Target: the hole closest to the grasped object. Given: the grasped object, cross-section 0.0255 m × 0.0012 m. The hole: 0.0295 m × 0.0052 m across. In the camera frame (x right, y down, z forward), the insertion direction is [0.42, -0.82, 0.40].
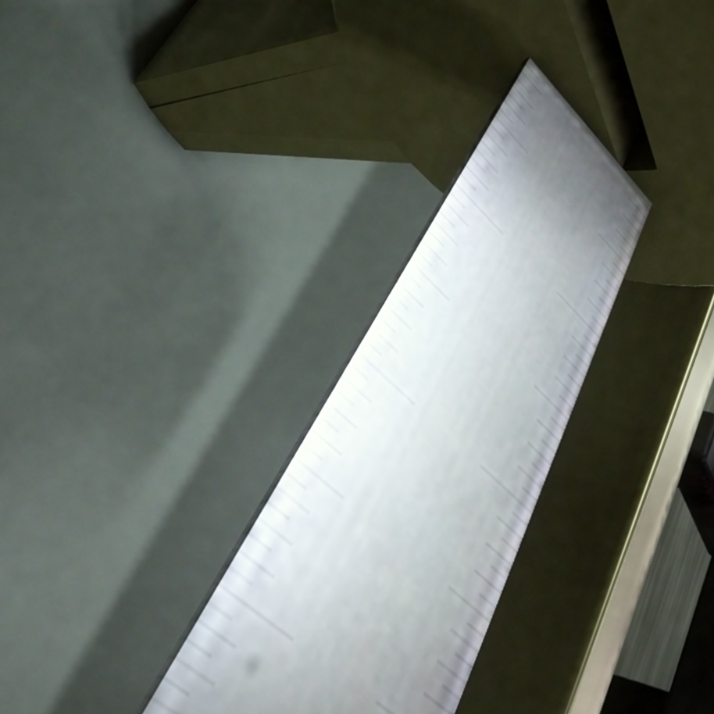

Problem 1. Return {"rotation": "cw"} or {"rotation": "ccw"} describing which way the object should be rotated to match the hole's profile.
{"rotation": "cw"}
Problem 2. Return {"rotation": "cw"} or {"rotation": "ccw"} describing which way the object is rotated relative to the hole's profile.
{"rotation": "ccw"}
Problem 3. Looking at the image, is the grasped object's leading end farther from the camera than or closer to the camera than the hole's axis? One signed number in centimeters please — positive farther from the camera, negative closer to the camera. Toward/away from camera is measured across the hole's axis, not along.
0.4
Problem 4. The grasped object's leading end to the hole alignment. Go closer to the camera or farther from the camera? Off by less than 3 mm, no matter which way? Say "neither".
closer
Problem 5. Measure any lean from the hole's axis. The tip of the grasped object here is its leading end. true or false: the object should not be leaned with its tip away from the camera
true
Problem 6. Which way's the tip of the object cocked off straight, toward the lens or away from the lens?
Away
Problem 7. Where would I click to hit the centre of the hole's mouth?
(611, 83)
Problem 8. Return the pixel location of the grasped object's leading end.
(590, 134)
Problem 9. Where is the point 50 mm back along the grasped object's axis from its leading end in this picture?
(448, 429)
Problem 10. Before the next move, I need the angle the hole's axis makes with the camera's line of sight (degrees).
44°
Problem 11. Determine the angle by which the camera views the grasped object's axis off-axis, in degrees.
37°
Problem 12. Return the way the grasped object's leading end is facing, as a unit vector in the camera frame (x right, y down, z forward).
[0.40, -0.73, 0.55]
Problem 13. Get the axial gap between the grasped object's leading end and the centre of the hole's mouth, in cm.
0.5 cm
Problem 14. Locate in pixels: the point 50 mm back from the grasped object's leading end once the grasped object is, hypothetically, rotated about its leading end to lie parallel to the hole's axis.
(434, 466)
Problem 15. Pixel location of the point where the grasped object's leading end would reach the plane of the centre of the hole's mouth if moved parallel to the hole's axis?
(603, 106)
